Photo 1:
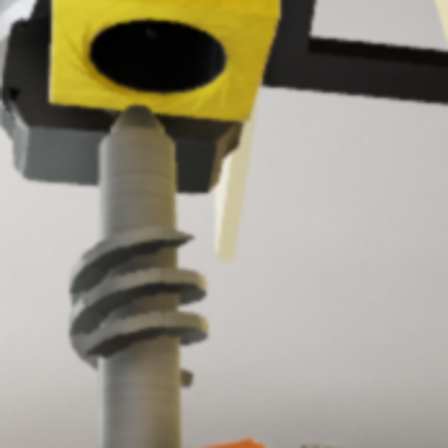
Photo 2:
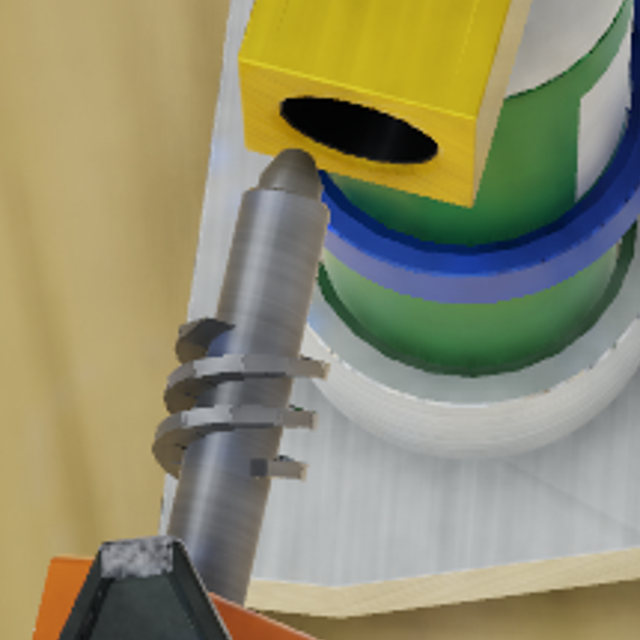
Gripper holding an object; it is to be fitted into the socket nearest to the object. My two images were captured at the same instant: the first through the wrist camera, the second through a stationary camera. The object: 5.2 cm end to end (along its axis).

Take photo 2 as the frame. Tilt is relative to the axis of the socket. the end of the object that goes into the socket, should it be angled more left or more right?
right

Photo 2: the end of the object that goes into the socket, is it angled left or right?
left

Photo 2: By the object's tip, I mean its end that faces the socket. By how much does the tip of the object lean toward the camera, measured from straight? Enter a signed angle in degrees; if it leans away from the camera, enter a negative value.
3.0°

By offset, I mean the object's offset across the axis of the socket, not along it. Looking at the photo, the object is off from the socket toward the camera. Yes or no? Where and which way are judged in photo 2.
Yes

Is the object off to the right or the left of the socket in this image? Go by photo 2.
The left

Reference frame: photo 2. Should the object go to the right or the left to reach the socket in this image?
The right
